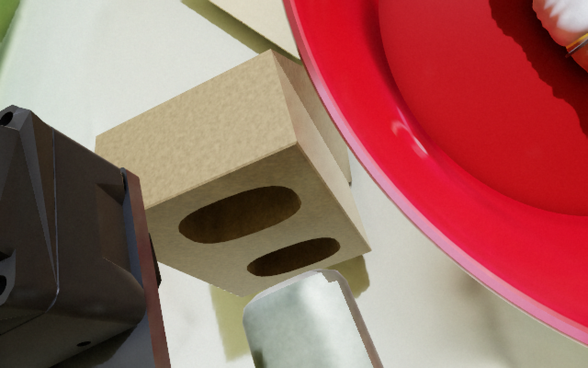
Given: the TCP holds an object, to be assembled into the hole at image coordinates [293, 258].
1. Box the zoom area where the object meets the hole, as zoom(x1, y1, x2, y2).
zoom(140, 128, 380, 368)
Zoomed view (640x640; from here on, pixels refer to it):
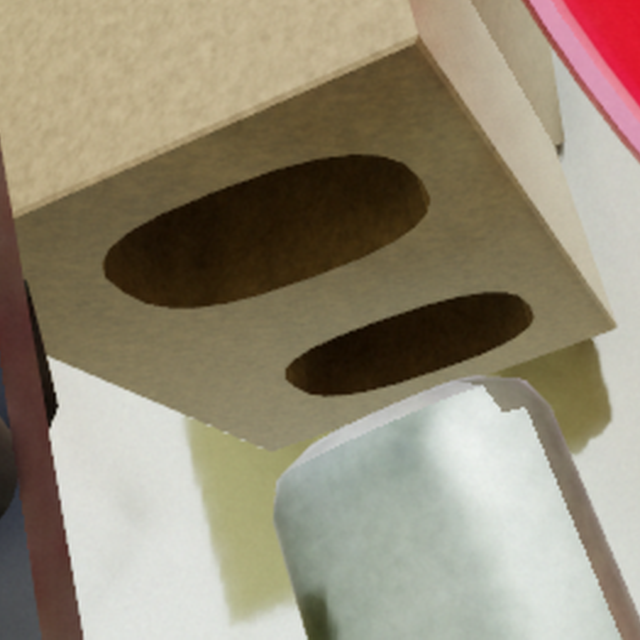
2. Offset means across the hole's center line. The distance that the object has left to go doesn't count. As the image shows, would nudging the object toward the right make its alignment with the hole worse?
No
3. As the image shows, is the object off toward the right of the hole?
No
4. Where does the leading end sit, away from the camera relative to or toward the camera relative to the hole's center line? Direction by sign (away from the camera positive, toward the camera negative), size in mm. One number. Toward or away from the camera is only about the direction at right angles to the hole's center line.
-20.0
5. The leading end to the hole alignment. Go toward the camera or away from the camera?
Away
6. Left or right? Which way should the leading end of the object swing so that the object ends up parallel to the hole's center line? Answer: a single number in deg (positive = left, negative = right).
-8
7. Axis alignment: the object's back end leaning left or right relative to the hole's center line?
Right
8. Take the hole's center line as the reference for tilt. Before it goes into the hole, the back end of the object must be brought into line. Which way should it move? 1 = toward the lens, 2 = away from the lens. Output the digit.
1
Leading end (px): (396, 416)
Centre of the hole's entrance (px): (409, 347)
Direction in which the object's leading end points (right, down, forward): [-0.35, -0.84, 0.41]
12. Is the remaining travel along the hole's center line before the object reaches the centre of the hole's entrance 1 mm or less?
No
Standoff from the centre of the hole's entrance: 18.8 mm
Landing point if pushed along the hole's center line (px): (373, 308)
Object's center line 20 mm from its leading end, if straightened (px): (424, 546)
